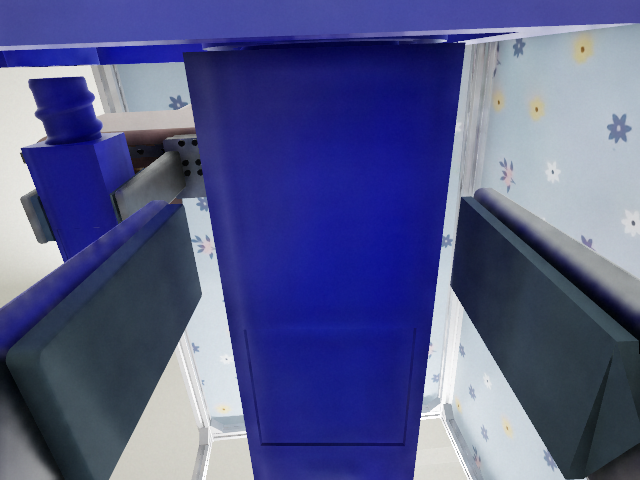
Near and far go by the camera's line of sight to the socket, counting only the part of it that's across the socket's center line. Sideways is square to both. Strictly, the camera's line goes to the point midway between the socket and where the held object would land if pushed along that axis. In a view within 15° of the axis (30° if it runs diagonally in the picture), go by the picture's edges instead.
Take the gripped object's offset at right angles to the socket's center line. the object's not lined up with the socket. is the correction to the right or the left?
to the right
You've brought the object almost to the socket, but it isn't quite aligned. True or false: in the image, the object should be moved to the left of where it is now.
False
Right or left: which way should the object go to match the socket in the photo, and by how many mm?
Right, 1 mm
